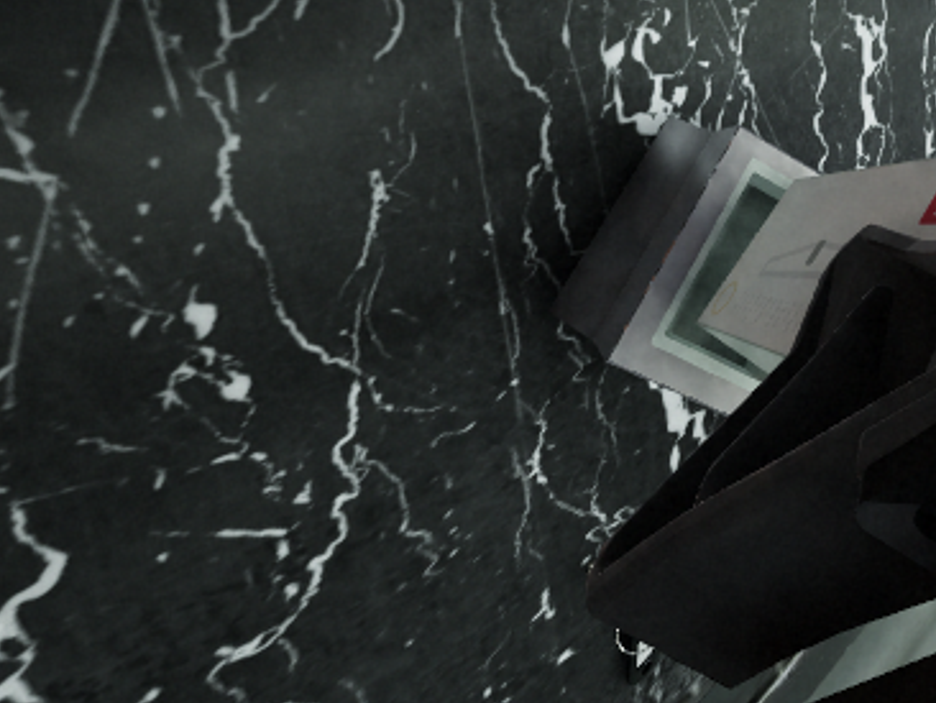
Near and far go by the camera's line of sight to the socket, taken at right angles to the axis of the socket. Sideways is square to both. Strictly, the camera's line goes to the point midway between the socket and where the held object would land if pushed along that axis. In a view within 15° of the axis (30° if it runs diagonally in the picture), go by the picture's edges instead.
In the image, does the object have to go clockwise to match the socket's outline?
No.
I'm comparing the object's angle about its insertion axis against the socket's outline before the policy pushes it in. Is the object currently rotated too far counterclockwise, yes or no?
No.
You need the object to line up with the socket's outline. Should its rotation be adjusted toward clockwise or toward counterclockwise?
It should be adjusted toward counterclockwise.
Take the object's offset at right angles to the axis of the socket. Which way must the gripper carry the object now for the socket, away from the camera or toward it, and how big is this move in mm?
Toward the camera, 7 mm.
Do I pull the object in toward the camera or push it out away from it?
Pull it in toward the camera, 7 mm.
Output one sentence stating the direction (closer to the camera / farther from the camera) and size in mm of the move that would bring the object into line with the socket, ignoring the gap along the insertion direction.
Move it 7 mm closer to the camera.
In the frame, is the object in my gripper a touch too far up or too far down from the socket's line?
up
